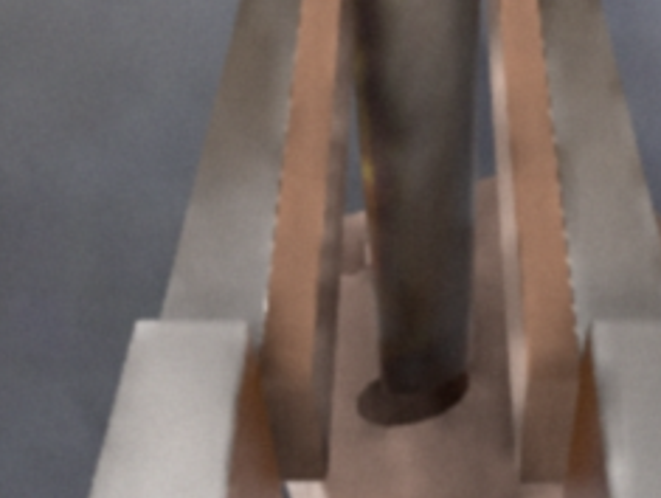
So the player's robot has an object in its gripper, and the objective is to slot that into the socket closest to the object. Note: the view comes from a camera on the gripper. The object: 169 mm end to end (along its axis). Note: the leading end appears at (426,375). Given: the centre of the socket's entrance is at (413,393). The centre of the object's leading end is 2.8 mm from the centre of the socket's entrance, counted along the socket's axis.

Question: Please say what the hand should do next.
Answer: Tilt the object's rear end 11° to the far side, pivoting on its leading end. Shift the object 0.0016 m left. Then push it straight in.
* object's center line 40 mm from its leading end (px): (422,90)
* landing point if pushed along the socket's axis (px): (427,395)
